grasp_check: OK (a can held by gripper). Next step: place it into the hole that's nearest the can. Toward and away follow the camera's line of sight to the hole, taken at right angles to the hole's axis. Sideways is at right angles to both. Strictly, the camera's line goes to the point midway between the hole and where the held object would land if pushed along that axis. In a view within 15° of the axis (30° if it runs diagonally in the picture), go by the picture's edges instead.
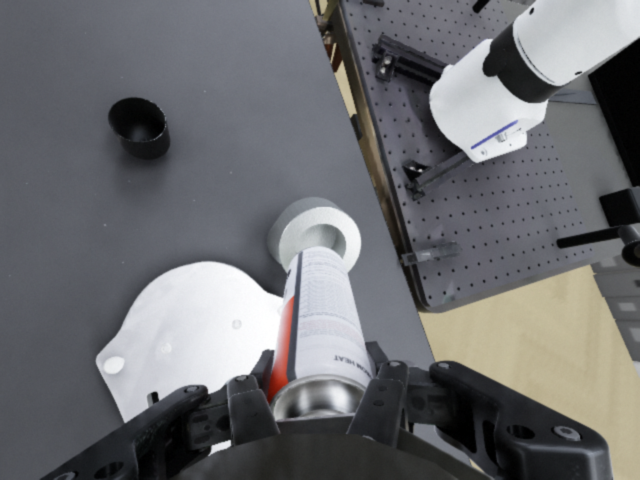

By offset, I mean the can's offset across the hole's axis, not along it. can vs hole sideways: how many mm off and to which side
14.6 mm, left
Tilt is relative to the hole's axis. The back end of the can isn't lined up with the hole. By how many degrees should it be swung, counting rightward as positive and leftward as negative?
+11°
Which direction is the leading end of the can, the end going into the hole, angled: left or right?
right
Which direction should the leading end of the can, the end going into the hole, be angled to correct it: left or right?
left
